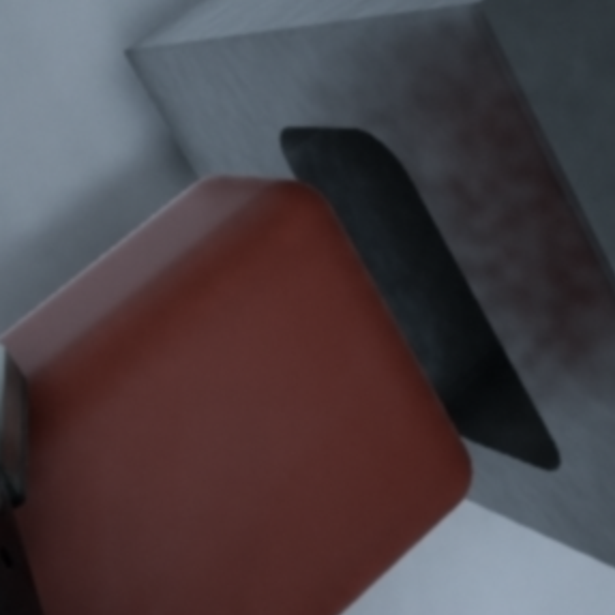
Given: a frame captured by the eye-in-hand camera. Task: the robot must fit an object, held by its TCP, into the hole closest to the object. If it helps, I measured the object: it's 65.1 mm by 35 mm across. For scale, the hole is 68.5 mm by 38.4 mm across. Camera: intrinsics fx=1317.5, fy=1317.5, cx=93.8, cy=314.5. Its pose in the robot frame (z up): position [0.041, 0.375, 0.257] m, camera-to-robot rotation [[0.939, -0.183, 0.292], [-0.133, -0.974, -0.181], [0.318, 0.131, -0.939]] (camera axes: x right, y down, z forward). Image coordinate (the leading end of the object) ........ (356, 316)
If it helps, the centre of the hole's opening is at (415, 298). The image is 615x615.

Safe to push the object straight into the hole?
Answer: No. Swing the object's rear end 2° up in the image and 3° away from the camera, pivoting on its leading end. Turn it 3° counterclockwise, as seen from its rear end. Move the object 3.6 mm down in the image. Then guide it straight in.

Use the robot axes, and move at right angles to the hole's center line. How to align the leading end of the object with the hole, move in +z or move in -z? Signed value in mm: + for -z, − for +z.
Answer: -1.6

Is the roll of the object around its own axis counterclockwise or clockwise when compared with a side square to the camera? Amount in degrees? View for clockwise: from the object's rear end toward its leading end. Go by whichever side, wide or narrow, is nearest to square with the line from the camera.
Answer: Clockwise, 29°

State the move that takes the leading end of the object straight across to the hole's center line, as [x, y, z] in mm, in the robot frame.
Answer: [1.4, -2.9, 1.6]

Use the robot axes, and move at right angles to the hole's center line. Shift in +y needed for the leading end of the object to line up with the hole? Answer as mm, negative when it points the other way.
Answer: -2.9

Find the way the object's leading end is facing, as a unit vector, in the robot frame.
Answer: [0.89, 0.45, -0.07]

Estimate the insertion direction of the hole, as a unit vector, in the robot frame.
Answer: [0.90, 0.43, 0.00]

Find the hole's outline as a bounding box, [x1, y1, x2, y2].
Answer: [266, 126, 576, 482]

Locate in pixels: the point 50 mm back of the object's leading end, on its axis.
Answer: (132, 509)

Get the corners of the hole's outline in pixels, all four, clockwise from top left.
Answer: (266, 126), (383, 128), (576, 482), (441, 429)

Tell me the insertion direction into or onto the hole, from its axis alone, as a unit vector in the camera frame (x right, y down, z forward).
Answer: [0.79, -0.59, 0.18]

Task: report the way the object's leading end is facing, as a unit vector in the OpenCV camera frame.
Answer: [0.76, -0.61, 0.25]

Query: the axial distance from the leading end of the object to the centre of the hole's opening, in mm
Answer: 10.1 mm

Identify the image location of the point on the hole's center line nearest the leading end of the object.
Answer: (370, 333)

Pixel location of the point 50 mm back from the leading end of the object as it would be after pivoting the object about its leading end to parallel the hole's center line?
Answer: (122, 500)

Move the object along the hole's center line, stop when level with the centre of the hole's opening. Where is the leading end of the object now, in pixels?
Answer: (401, 281)
